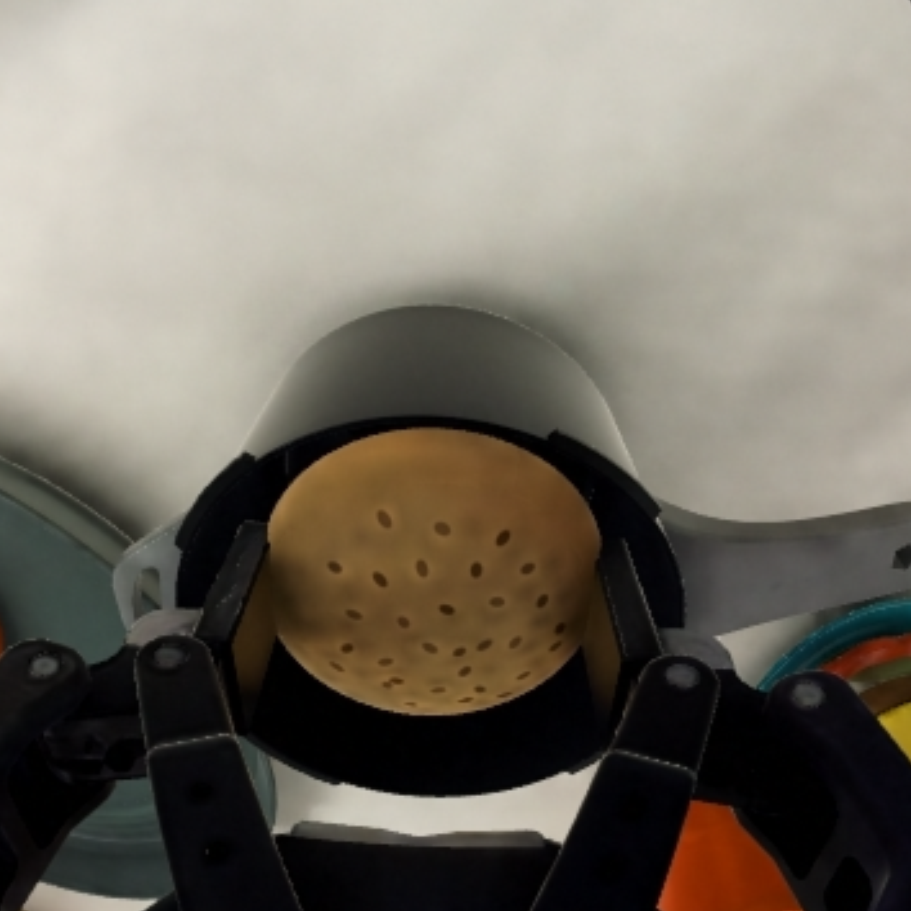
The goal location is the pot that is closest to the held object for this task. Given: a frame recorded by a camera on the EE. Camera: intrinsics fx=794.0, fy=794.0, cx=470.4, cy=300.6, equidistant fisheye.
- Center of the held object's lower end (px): [432, 569]
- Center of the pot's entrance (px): [427, 645]
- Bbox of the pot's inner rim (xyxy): [184, 423, 678, 791]
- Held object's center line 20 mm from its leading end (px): [425, 642]
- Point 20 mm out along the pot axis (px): [423, 710]
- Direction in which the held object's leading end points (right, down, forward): [0.02, -0.38, 0.92]
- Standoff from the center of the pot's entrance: 4 mm
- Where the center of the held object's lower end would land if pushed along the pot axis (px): [432, 556]

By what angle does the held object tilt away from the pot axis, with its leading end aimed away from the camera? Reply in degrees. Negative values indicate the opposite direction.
-5

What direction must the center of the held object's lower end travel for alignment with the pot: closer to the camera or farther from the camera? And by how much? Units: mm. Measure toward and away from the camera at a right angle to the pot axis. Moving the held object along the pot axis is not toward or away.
Farther, 25 mm

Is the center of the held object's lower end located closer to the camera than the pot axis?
Yes
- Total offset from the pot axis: 25 mm
